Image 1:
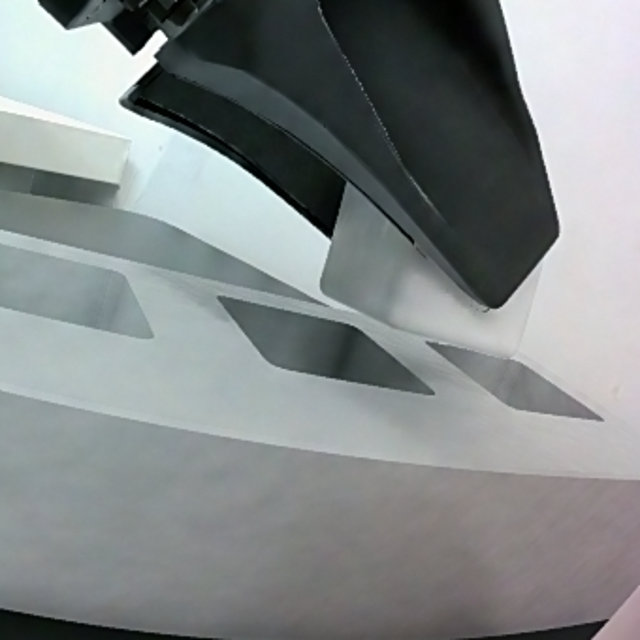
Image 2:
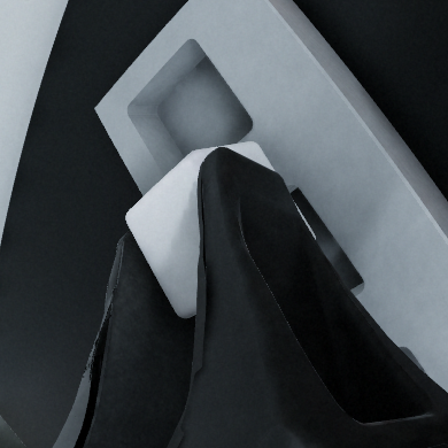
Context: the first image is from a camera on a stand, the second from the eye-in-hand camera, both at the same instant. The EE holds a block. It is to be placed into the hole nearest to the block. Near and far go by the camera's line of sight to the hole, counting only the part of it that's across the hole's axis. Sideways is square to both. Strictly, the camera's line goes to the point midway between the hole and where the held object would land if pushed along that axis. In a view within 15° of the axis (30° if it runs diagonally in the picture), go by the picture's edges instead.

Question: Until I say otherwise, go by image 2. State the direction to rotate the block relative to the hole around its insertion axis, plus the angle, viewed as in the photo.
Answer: counterclockwise, 2°
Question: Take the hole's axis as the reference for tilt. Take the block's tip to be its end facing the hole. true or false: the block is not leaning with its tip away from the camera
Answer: true
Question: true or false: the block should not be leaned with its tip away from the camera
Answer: false
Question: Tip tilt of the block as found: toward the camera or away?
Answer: As found, the tip is tilted 6° toward the camera.
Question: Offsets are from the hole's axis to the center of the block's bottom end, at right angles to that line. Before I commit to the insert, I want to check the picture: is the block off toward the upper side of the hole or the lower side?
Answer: It's off toward the upper side in the picture.
